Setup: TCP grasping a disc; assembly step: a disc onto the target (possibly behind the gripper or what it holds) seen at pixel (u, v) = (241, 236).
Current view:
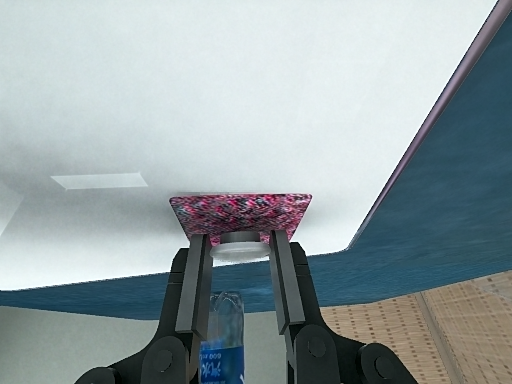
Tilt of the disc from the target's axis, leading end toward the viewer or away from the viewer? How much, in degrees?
Toward, 12.2 degrees
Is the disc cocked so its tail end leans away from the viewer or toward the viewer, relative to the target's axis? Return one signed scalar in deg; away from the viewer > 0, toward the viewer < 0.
+12.2
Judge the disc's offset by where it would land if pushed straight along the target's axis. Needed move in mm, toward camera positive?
-12.2 mm
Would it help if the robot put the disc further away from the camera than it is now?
Yes
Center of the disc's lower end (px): (240, 235)
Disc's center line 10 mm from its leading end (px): (240, 256)
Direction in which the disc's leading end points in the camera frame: [-0.06, -0.93, 0.36]
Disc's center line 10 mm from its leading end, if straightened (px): (240, 256)
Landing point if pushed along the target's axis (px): (239, 227)
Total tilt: 12.2 degrees
